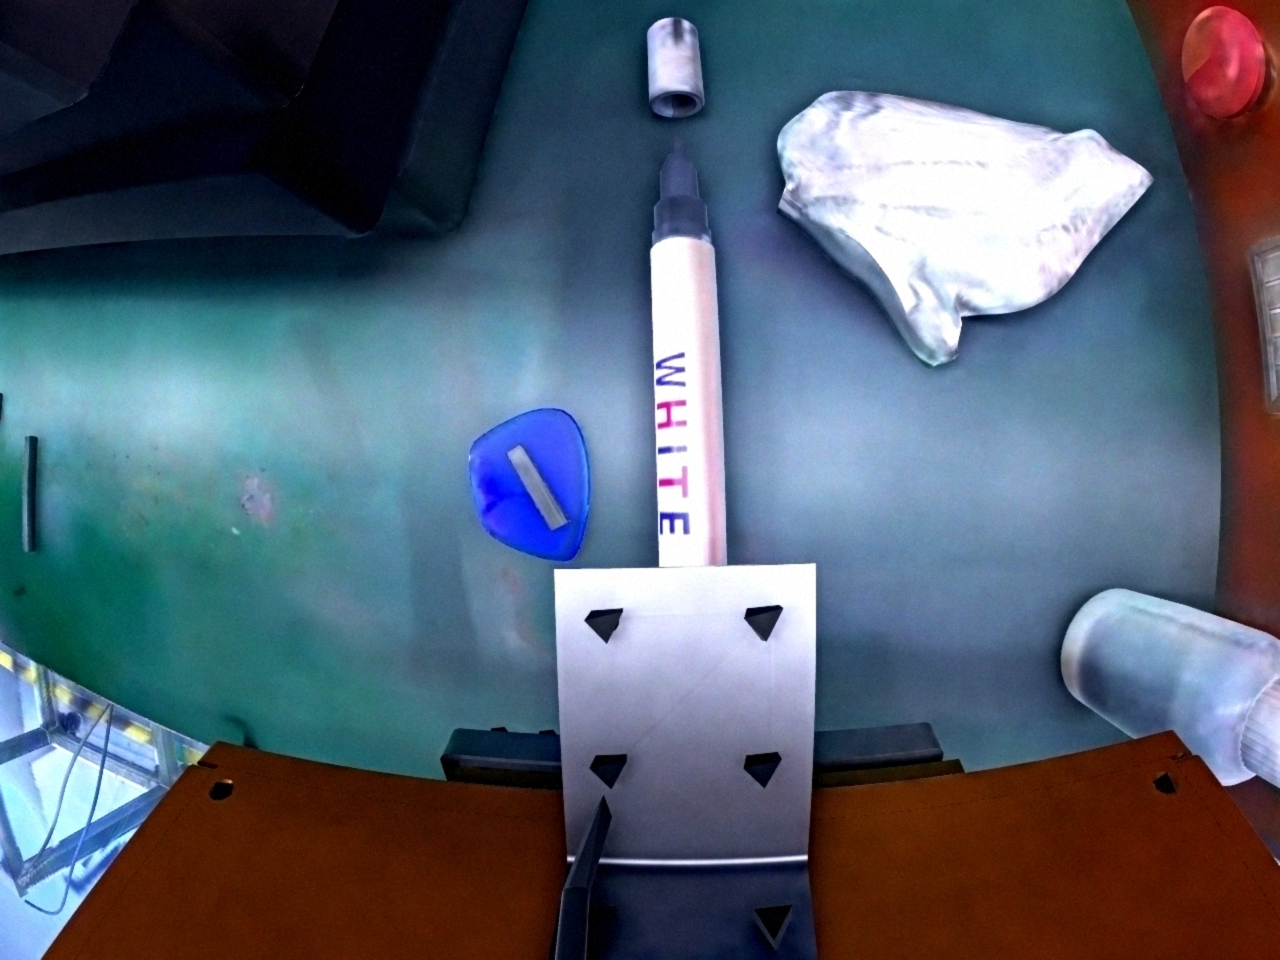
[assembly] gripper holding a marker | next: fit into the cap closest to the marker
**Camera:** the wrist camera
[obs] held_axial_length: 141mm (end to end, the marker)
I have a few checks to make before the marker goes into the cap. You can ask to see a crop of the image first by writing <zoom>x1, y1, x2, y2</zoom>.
<zoom>580, 60, 790, 270</zoom>
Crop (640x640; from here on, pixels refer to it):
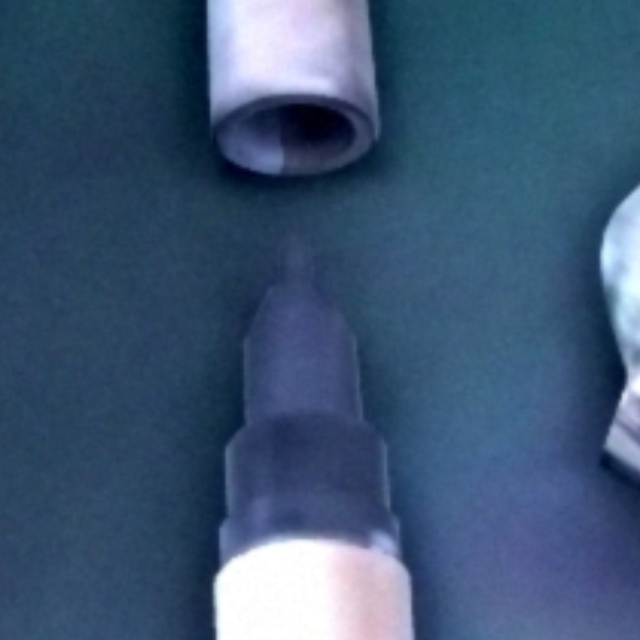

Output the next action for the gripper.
Swing the marker's tail end 3° farther from the camera, pivoting on its leading end. Shift the marker 1.9 mm farther from the camera. Then guide it straight in.

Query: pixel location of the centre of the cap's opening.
(295, 135)

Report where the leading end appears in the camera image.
(293, 233)

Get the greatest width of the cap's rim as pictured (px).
122

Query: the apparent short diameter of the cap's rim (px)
62

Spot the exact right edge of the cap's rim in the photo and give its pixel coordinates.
(356, 133)

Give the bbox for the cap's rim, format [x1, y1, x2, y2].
[234, 103, 356, 166]

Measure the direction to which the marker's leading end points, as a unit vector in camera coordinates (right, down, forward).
[-0.03, -1.00, 0.03]

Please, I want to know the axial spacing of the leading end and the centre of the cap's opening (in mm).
11.9

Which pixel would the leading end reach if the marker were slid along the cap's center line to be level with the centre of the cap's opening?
(287, 125)

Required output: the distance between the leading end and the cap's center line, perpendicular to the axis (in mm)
2.0
